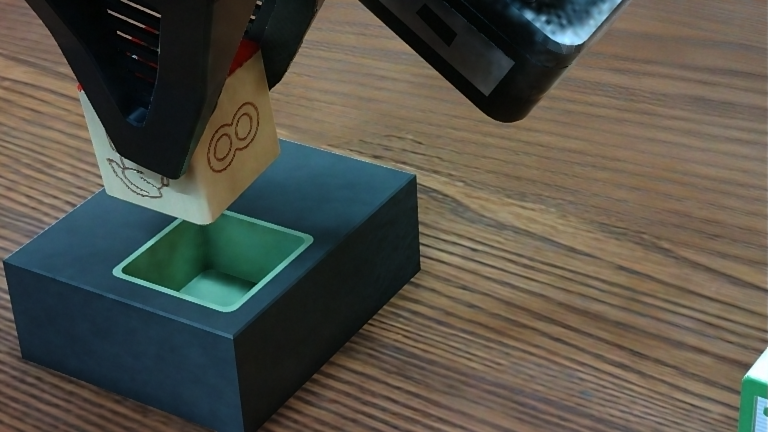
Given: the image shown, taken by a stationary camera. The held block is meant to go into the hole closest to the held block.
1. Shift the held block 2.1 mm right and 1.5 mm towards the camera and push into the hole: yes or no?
No. Tilt the held block's tail end 5 deg right and 7 deg away from the camera, pivoting on its lower end. Then make that move, and guide it straight in.

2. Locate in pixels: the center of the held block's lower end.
(194, 173)

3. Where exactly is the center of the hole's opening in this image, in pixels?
(213, 255)

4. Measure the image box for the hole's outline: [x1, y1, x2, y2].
[116, 206, 309, 309]

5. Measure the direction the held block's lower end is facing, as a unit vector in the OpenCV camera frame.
[0.11, 0.77, 0.63]

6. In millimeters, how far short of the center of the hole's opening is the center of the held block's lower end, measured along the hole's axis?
21.8 mm

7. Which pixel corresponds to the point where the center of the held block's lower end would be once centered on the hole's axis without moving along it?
(204, 175)

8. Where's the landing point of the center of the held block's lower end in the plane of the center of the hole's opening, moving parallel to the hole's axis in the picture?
(204, 252)
